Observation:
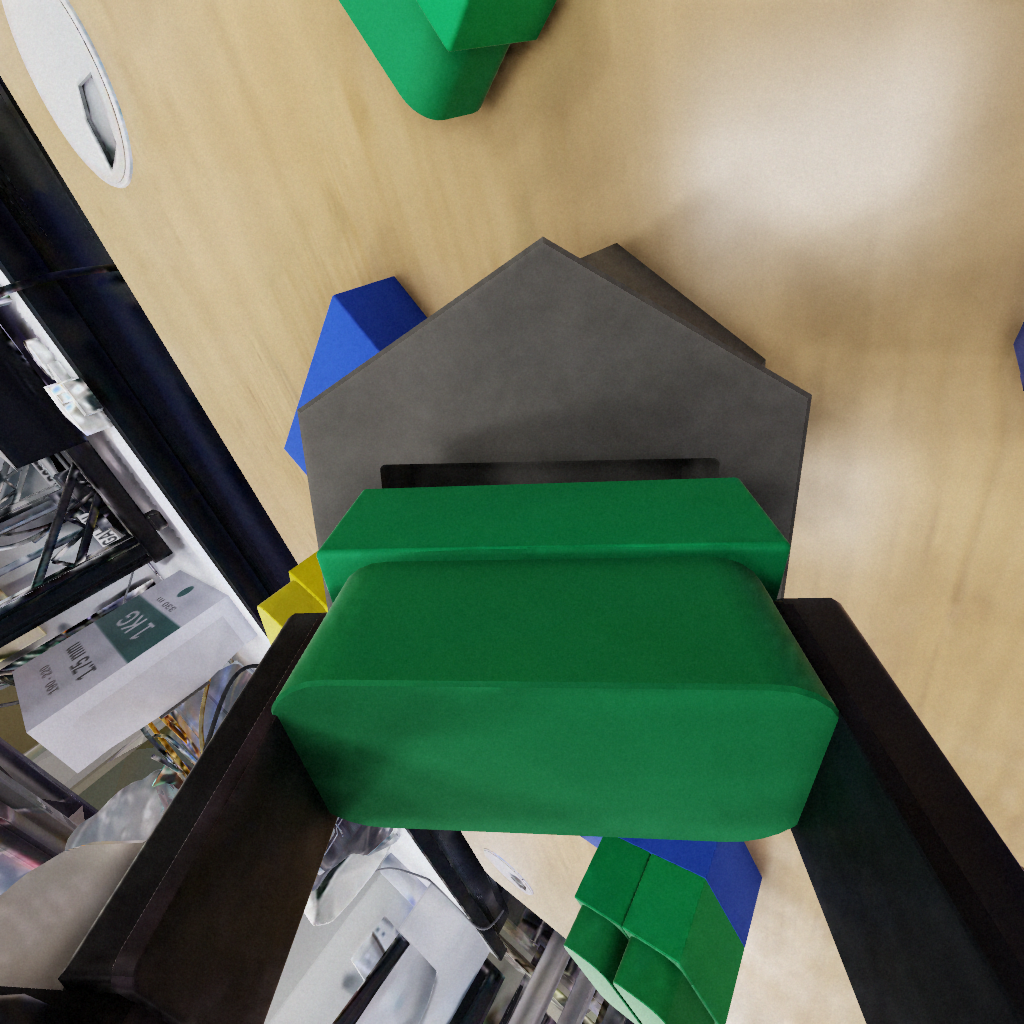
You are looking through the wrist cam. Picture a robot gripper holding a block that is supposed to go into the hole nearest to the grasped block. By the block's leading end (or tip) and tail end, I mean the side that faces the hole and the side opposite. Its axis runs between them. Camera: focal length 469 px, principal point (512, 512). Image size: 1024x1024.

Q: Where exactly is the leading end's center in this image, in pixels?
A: (546, 559)
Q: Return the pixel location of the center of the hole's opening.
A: (546, 543)
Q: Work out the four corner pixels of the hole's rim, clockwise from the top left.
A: (379, 464), (720, 457), (705, 618), (396, 617)
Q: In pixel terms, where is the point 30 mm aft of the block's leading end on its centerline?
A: (544, 697)
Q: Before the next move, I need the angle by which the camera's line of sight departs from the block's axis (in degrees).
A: 36 deg
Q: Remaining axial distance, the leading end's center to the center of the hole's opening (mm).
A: 9.6 mm
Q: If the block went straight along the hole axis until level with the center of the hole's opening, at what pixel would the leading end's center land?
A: (546, 541)
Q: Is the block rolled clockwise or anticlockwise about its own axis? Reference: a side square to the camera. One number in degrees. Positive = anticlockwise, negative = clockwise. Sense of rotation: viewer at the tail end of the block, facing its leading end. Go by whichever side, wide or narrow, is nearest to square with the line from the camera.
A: 3
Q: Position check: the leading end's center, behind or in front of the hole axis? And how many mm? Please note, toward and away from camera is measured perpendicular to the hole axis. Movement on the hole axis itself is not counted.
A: In front, 0.4 mm
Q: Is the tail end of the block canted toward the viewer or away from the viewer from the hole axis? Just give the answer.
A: Away
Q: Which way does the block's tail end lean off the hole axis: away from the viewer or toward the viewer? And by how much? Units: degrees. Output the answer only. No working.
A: Away, 14 deg
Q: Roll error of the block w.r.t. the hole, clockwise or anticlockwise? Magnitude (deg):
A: Anticlockwise, 1 deg
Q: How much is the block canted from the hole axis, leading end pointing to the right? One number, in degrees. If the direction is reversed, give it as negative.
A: 1
